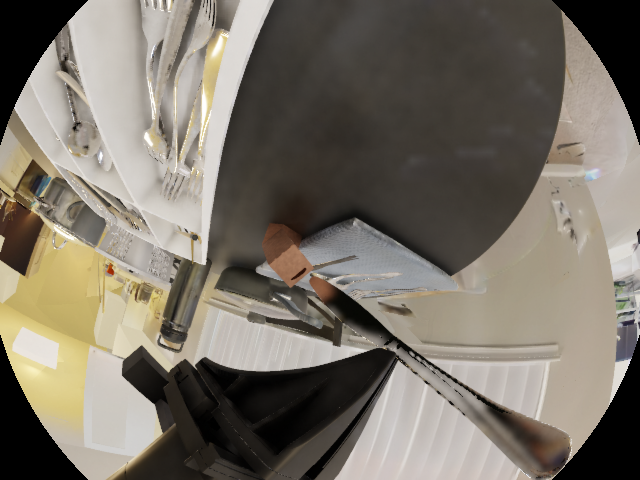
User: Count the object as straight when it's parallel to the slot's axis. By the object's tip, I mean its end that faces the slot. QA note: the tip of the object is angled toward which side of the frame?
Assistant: Left
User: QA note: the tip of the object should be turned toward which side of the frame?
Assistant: Right
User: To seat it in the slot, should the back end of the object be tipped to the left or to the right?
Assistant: left
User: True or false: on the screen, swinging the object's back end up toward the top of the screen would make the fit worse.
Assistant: True
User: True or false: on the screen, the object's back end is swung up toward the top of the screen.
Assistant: True
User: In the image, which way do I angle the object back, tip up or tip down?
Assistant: Tip up
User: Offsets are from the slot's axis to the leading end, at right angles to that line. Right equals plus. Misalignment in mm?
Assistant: 9.5 mm
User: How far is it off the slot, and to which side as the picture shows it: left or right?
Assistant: 9.5 mm to the right
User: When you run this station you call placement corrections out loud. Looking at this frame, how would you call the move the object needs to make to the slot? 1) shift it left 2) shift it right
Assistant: 1
